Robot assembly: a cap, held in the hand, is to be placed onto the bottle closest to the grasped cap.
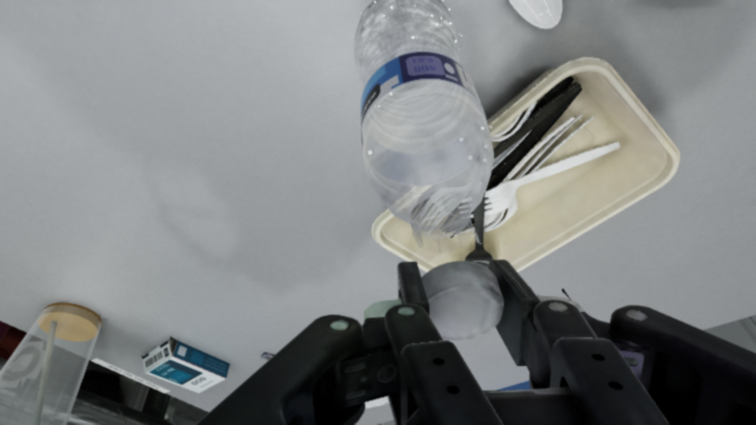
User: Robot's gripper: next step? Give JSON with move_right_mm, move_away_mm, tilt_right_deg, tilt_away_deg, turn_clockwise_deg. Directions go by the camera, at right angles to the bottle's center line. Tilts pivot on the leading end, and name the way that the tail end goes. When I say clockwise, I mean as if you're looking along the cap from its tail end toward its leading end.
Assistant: {"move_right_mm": -0.4, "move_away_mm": -3.2, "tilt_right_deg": -1, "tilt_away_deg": 5, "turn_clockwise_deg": 0}
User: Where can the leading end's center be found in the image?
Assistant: (455, 288)
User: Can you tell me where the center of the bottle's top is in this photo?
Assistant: (443, 233)
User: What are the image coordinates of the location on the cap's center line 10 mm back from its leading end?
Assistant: (460, 310)
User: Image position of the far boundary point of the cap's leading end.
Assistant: (460, 313)
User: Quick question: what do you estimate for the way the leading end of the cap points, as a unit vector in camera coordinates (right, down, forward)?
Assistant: [-0.04, -0.63, 0.78]
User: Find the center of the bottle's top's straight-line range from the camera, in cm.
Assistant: 17.9 cm
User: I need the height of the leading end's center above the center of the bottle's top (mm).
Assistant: 24.4 mm
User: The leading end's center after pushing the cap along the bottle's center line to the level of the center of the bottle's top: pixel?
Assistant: (445, 239)
